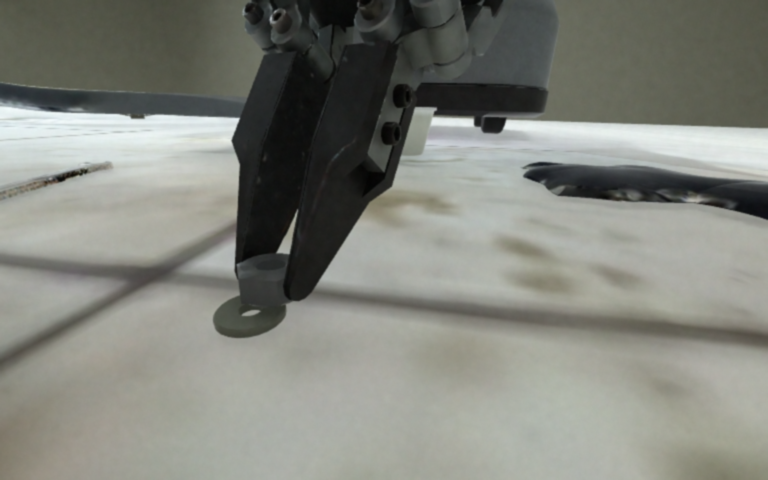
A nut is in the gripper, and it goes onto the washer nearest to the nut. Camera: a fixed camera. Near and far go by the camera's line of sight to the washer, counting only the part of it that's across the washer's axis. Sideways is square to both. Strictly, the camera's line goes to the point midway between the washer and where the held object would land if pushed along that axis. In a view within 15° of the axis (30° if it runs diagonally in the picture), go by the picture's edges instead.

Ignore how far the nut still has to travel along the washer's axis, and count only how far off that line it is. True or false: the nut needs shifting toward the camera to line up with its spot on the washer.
True

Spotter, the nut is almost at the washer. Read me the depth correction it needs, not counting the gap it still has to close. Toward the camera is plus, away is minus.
+3 mm

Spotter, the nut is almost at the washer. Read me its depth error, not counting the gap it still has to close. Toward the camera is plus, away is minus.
-3 mm

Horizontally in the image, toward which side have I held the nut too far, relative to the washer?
The right.

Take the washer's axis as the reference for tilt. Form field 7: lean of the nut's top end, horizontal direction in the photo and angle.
Right, 2°

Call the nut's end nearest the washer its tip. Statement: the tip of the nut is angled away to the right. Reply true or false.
false

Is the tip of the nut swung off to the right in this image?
No.

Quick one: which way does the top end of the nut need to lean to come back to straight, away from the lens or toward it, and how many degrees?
Toward the lens, 4°
